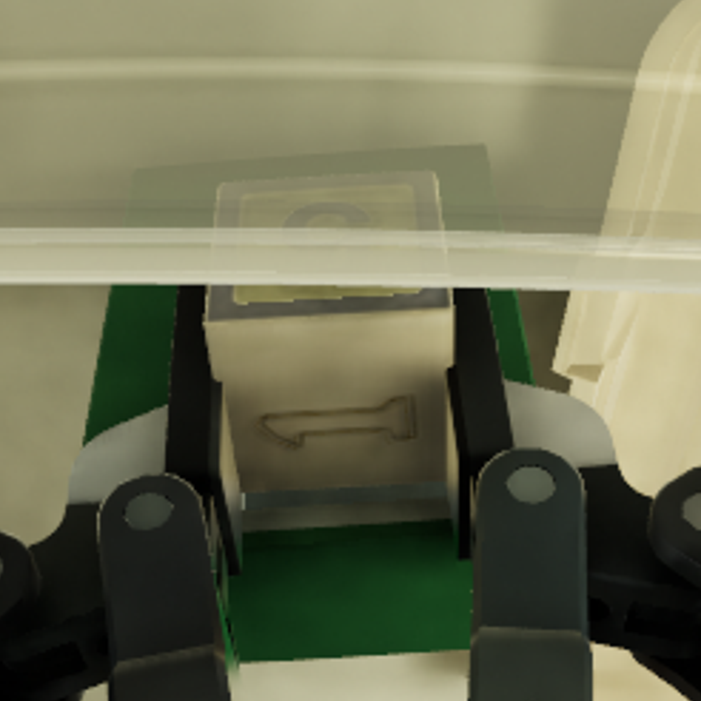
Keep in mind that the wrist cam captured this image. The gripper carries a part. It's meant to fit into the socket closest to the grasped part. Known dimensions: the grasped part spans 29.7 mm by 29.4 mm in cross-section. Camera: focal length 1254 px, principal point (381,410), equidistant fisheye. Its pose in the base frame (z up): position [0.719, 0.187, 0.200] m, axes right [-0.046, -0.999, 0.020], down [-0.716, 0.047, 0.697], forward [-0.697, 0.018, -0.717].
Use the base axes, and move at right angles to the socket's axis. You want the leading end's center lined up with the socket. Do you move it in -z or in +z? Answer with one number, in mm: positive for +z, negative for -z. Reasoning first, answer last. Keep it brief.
Move right ≈ -0.3 mm, along [0.00, -1.00, -0.07]
Move away from the camera ≈ 1.7 mm, along [0.00, 0.07, -1.00]
z: -0.3 × -0.07 + 1.7 × -1.0 = -1.7 mm
Final answer: -1.7

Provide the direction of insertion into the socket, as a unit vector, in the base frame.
[-1.00, 0.00, 0.00]

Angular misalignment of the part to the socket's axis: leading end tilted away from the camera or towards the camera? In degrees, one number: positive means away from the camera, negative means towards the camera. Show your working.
Leading end at (341,411)
20 mm back along its center line: (332,302)
If it were straight, that would be at (331,301)
The difference has a component of 1.1 px towards the camera
At about 4.85 px/mm, that's 1.1 / 4.85 = 0.2 mm
Its tail end leans asin(0.2 / 20) = 1° that way, so its leading end points away from the camera
Final answer: 1

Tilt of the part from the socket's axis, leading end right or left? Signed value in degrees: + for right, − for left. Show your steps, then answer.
Leading end at (341,411)
20 mm back along its center line: (332,302)
If it were straight, that would be at (331,301)
The difference has a component of 0.9 px right
At about 7.7 px/mm, that's 0.9 / 7.7 = 0.1 mm
Its tail end leans asin(0.1 / 20) = 0° that way
Final answer: 0

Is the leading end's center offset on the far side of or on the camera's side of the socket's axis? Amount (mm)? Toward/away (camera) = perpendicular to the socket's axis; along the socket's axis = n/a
1.7 mm to the camera's side

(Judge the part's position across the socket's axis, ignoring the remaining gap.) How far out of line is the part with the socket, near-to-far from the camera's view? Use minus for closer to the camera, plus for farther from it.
-1.7 mm

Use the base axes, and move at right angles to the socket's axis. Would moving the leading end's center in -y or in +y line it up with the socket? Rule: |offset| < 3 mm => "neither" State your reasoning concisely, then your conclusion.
Move right ≈ -0.3 mm, along [0.00, -1.00, -0.07]
Move away from the camera ≈ 1.7 mm, along [0.00, 0.07, -1.00]
y: -0.3 × -1.0 + 1.7 × 0.07 = 0.4 mm
Final answer: neither

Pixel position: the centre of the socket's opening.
(340,418)

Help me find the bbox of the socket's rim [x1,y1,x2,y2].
[224, 337, 462, 510]

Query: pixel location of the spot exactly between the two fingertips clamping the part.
(331,301)

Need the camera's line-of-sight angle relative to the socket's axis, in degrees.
46

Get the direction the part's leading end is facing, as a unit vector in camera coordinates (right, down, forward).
[0.04, 0.71, 0.70]

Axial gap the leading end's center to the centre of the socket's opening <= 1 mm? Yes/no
no

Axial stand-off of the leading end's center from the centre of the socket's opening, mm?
3.1 mm

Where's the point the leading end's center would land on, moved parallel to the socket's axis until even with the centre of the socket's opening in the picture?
(343,427)
